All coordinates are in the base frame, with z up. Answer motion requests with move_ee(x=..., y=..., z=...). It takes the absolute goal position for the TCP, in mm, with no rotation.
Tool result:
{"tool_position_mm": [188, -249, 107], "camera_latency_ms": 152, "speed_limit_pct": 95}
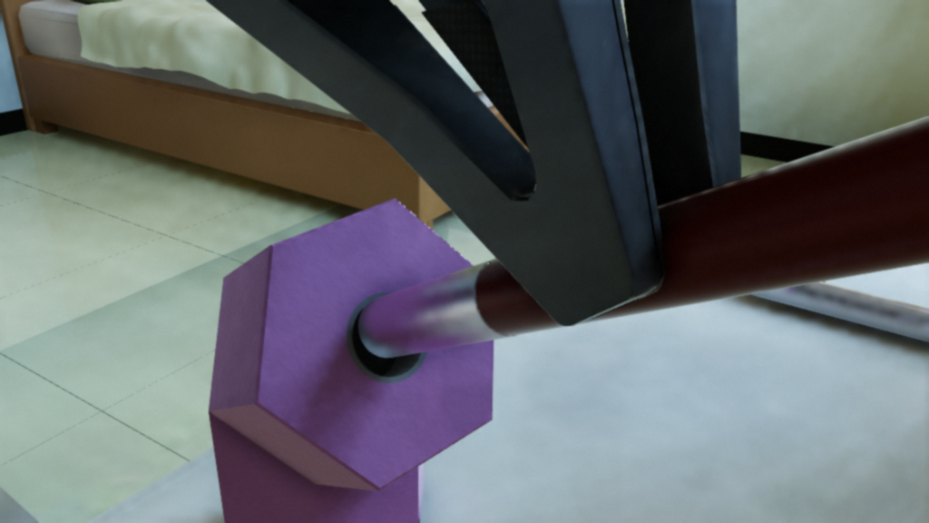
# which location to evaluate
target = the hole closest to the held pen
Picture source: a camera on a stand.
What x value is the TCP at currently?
188

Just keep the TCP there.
move_ee(x=188, y=-249, z=107)
